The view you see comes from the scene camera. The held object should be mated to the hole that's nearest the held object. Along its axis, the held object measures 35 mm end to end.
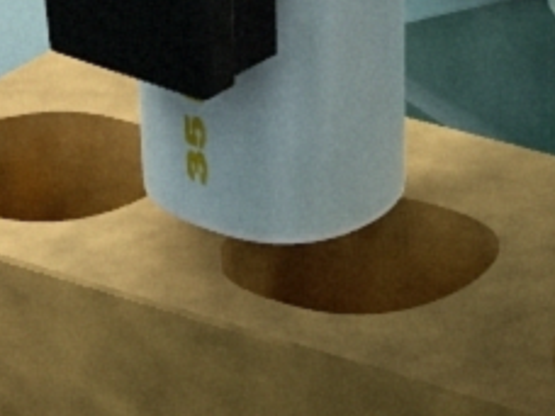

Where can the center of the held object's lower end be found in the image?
(271, 188)
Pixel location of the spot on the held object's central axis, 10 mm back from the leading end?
(268, 109)
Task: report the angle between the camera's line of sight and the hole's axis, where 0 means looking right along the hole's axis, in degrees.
64°
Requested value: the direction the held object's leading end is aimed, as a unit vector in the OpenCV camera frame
[0.05, 0.90, 0.44]
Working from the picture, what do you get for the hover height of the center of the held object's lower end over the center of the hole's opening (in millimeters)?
7 mm
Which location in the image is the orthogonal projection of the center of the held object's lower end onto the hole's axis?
(351, 195)
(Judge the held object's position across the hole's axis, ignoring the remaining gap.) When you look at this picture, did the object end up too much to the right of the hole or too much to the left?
left
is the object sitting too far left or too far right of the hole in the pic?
too far left
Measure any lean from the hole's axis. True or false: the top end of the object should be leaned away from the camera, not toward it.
True
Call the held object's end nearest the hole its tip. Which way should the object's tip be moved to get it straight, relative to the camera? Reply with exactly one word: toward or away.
toward
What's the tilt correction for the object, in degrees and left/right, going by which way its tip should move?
3° right
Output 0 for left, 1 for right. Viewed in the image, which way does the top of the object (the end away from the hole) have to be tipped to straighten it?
0
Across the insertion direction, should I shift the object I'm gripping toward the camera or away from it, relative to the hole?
I should shift it toward the camera.
